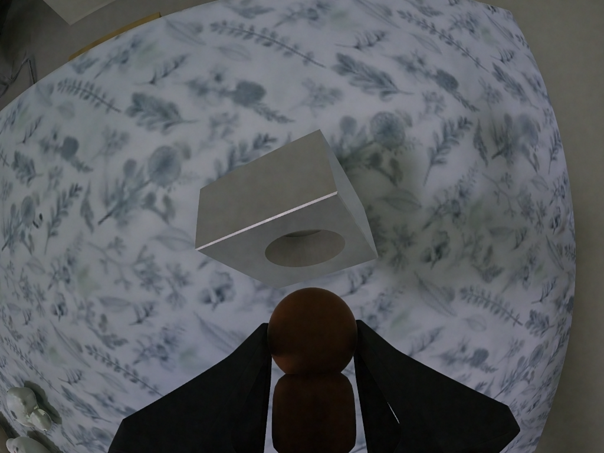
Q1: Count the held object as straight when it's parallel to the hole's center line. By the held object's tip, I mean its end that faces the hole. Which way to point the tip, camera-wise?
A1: Away from the camera.
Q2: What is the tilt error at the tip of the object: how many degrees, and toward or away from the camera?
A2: 2° toward the camera
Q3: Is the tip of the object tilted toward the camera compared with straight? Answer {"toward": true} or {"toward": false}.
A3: {"toward": true}
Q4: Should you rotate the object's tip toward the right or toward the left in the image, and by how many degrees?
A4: Toward the left, 7°
